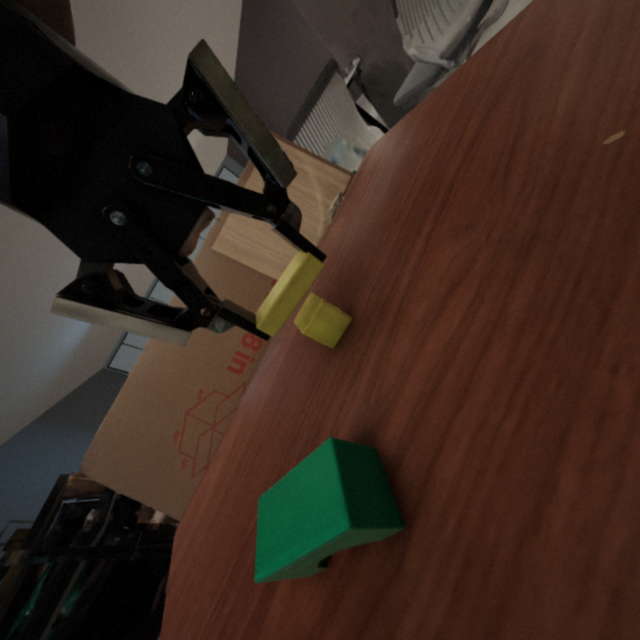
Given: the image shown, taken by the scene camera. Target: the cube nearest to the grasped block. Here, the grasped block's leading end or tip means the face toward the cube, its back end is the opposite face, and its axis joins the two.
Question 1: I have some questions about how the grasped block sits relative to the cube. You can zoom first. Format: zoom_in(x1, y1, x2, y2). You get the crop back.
zoom_in(230, 250, 350, 370)
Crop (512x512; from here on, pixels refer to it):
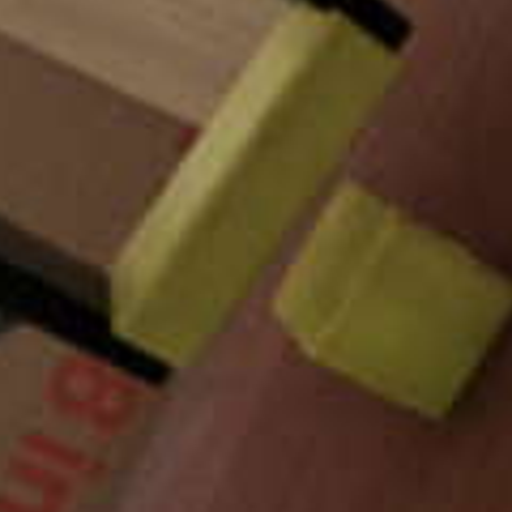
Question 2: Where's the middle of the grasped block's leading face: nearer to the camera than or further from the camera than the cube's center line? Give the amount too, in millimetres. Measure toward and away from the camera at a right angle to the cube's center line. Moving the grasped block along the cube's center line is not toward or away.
3 mm nearer
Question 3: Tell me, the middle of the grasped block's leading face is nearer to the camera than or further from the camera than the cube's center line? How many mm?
3 mm nearer
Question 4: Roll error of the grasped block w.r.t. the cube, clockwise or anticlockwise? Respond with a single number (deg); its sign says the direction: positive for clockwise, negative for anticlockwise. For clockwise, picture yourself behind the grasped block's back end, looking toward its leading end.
3.7
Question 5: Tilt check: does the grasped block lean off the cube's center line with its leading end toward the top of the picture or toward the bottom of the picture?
down
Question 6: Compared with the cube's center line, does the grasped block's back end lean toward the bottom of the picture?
no
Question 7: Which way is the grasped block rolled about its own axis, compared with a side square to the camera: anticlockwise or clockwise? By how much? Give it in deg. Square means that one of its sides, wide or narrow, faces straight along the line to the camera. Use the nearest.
5.4° clockwise
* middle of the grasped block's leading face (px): (280, 202)
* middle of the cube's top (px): (326, 263)
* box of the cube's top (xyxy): [265, 178, 398, 360]
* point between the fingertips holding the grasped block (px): (294, 212)
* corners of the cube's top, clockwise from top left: (342, 178), (398, 210), (307, 360), (265, 307)
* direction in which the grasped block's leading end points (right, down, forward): [0.75, 0.49, 0.44]
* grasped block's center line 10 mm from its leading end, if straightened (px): (230, 173)
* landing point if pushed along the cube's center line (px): (346, 240)
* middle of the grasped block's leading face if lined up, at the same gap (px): (260, 226)
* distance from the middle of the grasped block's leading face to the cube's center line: 6 mm
